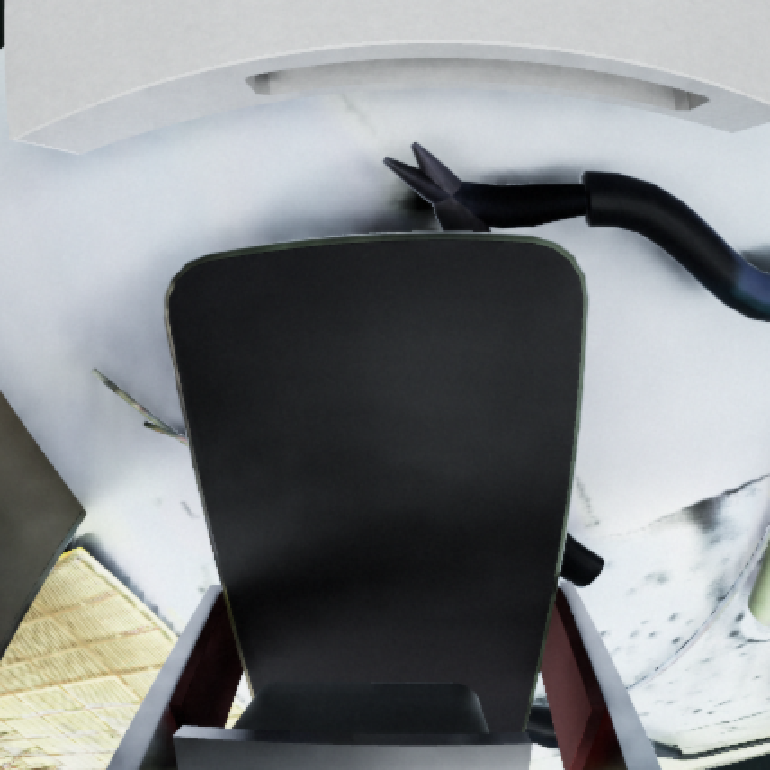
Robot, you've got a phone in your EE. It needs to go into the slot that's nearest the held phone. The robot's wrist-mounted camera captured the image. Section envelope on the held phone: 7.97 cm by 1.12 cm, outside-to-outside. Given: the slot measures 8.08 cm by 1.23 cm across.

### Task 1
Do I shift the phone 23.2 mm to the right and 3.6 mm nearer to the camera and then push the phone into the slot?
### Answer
Not yet. Swing the phone's rear end 3 deg nearer to the camera, pivoting on its leading end. Then make that move, and push it straight in.
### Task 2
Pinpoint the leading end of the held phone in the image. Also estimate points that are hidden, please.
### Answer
(368, 234)
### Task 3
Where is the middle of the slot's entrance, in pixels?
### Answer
(486, 71)
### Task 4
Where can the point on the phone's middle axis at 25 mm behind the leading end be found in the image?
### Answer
(377, 361)
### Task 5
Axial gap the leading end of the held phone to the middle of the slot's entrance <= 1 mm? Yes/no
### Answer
No
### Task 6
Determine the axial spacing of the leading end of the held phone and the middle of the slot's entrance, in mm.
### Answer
31.4 mm
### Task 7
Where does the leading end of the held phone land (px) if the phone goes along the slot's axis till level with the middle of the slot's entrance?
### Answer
(353, 82)
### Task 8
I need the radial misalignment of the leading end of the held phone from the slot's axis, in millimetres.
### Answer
23.5 mm
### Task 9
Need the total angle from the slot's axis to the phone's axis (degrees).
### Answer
3 deg
